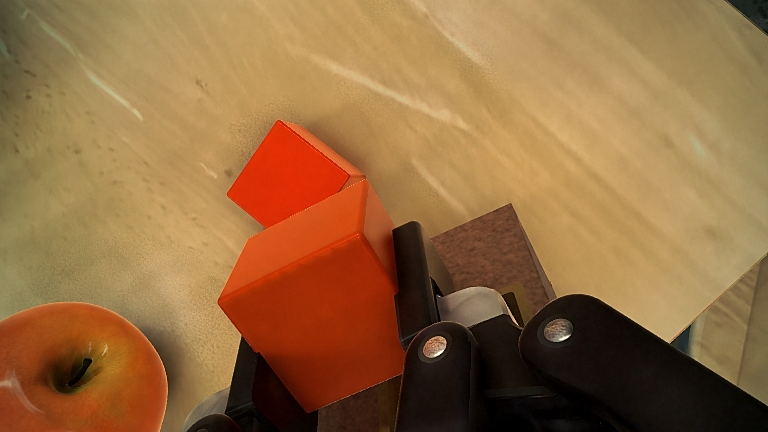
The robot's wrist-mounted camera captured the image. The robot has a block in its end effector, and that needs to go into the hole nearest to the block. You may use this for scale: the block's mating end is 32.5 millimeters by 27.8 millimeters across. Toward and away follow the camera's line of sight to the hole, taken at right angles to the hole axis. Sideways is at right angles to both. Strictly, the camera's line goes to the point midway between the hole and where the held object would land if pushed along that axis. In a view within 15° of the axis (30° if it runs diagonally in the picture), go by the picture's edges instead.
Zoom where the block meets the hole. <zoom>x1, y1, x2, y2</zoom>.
<zoom>240, 42, 630, 432</zoom>
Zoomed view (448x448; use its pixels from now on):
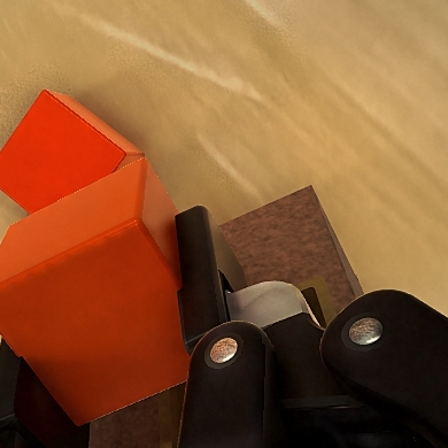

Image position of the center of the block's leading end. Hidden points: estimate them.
(152,352)

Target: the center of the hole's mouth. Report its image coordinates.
(247,368)

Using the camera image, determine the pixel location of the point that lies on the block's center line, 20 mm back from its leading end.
(100,275)

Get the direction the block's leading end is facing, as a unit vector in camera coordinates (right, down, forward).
[0.48, 0.80, 0.36]

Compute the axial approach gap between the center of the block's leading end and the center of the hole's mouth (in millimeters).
17.9

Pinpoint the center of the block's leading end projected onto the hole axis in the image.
(211,313)

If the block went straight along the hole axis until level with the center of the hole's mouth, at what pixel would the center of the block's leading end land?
(192,405)

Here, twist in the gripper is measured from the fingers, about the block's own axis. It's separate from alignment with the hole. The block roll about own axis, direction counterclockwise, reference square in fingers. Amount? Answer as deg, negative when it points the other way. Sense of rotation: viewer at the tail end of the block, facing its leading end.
1

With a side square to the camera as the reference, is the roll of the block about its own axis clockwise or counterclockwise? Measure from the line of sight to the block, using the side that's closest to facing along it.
clockwise

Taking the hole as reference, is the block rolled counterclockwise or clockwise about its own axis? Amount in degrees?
1° counterclockwise

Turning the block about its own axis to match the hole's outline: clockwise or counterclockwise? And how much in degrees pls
1° clockwise

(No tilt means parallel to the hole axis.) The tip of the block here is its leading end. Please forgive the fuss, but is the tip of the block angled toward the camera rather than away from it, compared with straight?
Yes

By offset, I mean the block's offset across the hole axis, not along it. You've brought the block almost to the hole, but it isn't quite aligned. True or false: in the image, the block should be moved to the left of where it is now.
False
